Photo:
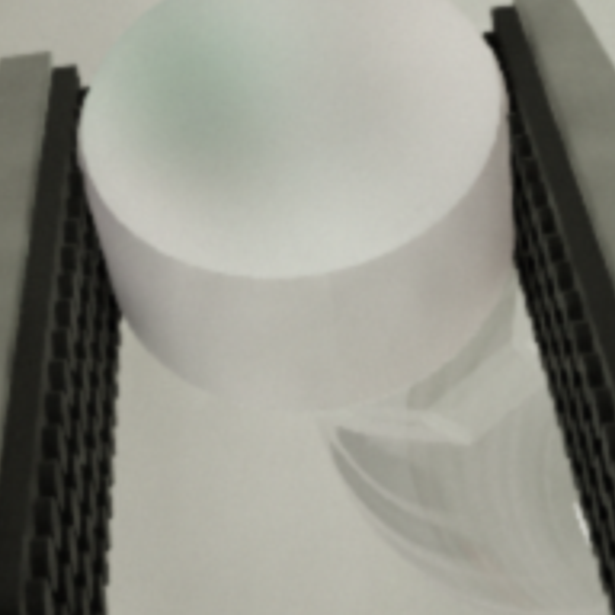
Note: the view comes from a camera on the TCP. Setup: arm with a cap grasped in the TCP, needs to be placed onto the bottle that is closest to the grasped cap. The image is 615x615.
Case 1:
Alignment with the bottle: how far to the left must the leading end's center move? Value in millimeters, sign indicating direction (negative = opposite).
-3.2
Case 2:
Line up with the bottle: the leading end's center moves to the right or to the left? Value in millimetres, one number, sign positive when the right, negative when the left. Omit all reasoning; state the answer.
3.2
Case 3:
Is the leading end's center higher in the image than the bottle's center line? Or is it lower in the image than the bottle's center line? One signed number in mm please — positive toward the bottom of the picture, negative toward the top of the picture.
0.2
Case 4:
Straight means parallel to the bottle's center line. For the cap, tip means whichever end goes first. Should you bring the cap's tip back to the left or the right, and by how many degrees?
The right, 9°
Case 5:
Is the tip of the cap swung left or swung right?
It's swung left.
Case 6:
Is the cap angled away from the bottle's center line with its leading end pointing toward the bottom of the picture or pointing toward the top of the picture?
Down
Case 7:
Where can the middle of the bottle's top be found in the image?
(386, 274)
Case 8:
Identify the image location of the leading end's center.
(312, 253)
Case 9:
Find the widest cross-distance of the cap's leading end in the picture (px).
397 px
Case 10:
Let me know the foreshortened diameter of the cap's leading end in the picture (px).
314 px
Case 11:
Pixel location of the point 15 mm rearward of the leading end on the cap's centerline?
(294, 136)
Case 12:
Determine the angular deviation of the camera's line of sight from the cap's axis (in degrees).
38 degrees
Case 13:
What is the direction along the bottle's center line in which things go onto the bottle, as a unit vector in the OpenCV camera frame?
[0.29, 0.23, 0.93]
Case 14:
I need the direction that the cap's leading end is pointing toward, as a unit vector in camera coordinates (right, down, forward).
[0.10, 0.64, 0.76]
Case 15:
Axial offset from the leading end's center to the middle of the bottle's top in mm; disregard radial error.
12.0 mm
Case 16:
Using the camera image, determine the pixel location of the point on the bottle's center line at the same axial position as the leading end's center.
(350, 249)
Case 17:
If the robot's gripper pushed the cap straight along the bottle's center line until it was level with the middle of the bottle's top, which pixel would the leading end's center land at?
(351, 278)
